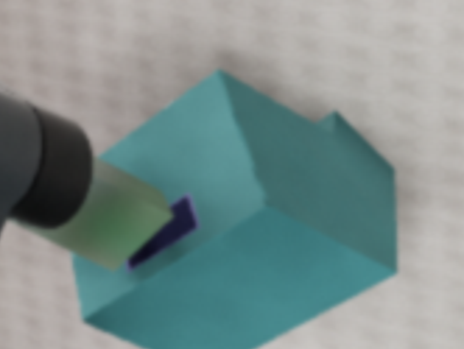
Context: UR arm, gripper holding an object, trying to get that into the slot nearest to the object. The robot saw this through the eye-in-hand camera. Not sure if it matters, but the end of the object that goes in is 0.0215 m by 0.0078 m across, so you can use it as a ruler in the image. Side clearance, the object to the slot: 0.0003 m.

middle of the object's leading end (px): [138, 231]
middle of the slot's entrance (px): [158, 232]
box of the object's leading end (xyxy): [104, 190, 173, 272]
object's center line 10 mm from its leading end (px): [107, 216]
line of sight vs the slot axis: 47 deg
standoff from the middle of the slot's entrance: 4.5 mm
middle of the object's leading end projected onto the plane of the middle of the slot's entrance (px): [151, 238]
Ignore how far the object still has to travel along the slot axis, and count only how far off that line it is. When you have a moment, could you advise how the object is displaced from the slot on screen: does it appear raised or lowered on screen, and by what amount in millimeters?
Lowered, 1.8 mm
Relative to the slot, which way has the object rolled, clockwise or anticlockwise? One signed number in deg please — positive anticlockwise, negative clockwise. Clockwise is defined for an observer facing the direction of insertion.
11
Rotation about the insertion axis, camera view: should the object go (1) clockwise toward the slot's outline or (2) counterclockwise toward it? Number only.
1
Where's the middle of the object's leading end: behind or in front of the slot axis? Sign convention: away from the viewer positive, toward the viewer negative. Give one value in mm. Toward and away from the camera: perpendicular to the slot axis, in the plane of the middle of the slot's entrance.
1.6
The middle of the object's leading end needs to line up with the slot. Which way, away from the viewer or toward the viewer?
toward
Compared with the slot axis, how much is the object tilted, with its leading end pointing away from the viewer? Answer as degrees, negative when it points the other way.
0
